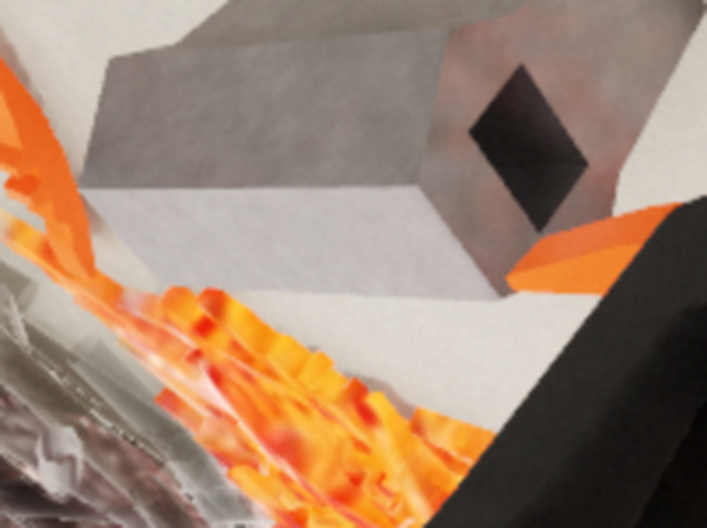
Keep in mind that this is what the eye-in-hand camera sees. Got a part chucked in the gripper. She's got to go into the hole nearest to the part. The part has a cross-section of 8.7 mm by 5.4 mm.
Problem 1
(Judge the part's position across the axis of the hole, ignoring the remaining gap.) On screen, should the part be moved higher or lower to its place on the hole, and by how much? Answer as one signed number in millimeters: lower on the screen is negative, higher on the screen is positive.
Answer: +10 mm
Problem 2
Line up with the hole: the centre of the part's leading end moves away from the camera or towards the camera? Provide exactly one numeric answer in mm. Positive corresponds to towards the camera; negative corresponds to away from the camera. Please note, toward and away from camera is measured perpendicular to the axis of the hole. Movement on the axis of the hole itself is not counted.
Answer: -6
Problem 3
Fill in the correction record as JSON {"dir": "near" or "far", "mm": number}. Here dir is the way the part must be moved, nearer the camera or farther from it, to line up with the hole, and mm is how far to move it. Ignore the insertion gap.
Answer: {"dir": "far", "mm": 6}
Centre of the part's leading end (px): (527, 262)
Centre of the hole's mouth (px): (530, 149)
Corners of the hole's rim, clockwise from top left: (521, 61), (589, 164), (539, 234), (467, 131)
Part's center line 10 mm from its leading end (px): (615, 264)
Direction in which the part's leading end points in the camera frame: [-0.76, -0.03, 0.65]
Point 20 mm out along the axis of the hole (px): (705, 144)
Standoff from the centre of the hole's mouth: 6 mm
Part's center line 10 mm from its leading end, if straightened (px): (615, 265)
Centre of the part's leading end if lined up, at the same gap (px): (578, 147)
